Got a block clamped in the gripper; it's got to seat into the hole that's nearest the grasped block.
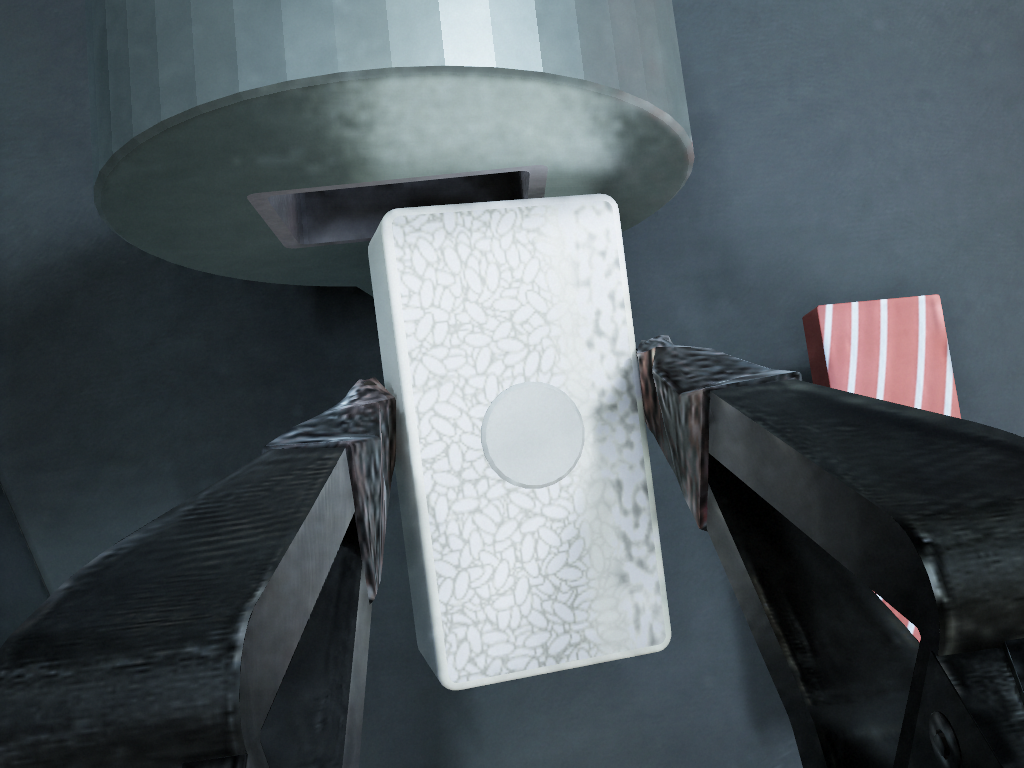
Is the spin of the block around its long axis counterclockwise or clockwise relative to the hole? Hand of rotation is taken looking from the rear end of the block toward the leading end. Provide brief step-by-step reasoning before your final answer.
Across its leading end, its midline runs from (374, 223) to (593, 206)
Matched to the hole, that would run from (374, 228) to (598, 201)
So it's rolled about 13° clockwise
Answer: Clockwise
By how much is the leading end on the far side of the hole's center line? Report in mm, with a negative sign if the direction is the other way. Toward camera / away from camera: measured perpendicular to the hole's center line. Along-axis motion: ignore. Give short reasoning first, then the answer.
Leading end at (487, 214), hole at (406, 210)
Gap along the axis ≈ 2.2 mm
Pushed straight in, it lands at (485, 201)
Its miss has a component of 1.3 px to the near side
Scale that way ≈ 2.12 px/mm
Offset = 1.3 / 2.12 = 0.6 mm
Answer: -0.6
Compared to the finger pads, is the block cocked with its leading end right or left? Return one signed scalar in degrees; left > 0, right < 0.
0
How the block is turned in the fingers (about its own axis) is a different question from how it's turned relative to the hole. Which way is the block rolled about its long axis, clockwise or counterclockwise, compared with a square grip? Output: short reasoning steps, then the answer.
Across its leading end, its midline runs from (374, 223) to (593, 206)
Square in the fingers, that would run from (374, 228) to (598, 201)
So it's rolled about 12° clockwise
Answer: Clockwise
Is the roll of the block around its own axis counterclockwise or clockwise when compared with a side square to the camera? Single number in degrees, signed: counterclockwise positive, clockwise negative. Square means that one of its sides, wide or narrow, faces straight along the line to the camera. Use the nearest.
-14
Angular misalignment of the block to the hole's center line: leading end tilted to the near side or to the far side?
Near side
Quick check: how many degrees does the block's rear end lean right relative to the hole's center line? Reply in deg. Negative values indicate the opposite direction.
1
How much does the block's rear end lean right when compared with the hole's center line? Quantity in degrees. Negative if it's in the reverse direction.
1
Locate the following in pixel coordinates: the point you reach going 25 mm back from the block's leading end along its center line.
(506, 369)
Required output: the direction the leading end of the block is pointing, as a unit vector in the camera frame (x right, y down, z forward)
[-0.13, -0.99, 0.01]
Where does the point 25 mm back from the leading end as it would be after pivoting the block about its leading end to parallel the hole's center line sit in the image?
(503, 367)
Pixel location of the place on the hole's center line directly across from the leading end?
(407, 223)
